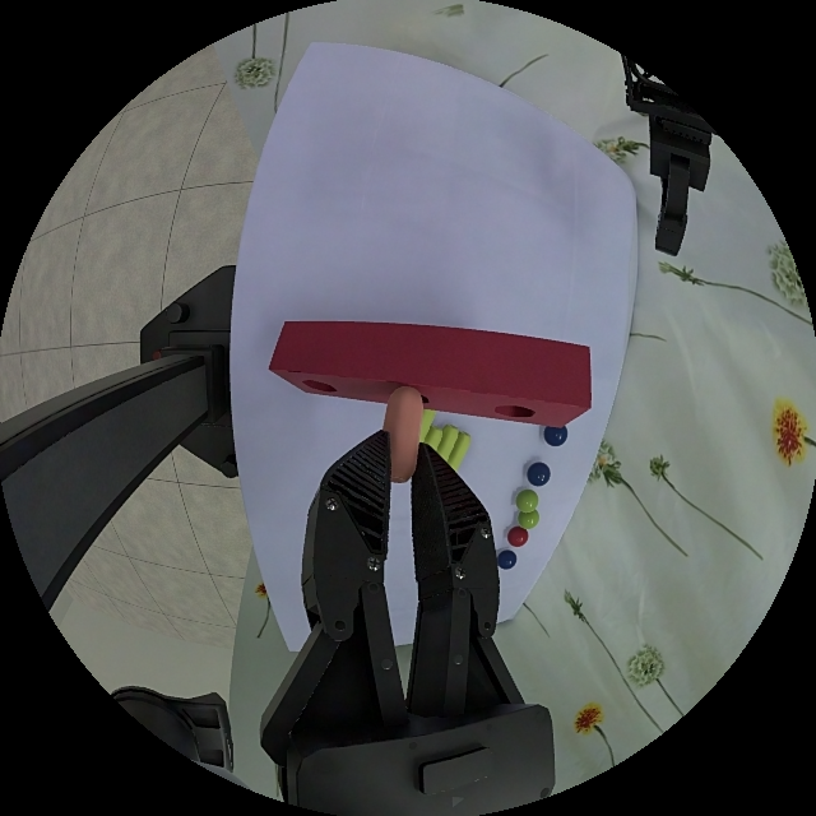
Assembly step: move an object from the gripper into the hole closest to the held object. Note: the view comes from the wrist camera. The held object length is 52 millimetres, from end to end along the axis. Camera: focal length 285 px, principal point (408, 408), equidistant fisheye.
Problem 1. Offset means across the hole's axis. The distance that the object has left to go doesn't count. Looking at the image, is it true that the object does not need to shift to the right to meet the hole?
No

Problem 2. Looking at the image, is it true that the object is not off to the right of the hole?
Yes

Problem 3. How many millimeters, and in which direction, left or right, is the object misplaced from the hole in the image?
1.6 mm, left

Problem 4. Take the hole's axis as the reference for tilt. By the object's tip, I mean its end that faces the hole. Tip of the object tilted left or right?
Left

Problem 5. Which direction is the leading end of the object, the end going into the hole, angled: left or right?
left

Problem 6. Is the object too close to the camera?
Yes.

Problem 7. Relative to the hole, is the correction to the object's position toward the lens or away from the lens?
Away from the lens

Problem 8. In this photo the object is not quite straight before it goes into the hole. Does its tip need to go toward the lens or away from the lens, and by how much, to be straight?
Toward the lens, 17°
